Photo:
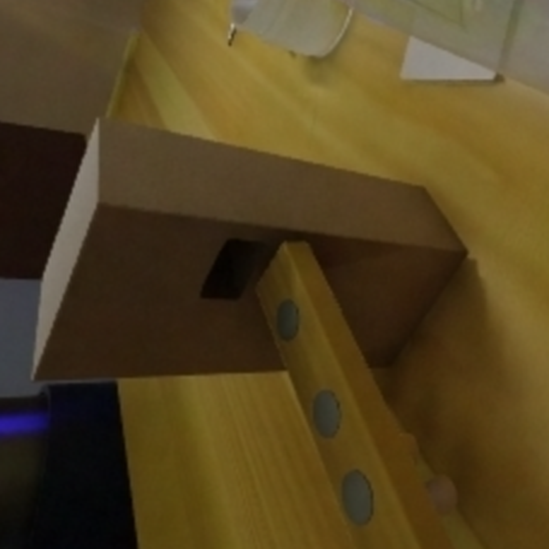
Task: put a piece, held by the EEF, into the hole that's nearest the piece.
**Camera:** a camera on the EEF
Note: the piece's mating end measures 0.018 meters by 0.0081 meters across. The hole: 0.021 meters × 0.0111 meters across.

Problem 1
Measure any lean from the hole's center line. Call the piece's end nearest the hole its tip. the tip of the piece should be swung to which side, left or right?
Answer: right
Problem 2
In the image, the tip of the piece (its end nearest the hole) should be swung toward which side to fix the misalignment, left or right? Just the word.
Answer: right
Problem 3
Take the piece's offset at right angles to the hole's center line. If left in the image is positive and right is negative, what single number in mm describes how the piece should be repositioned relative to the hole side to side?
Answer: +12.0 mm
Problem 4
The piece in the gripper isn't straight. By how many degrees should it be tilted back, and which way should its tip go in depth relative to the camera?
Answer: 8°, tip away from the camera
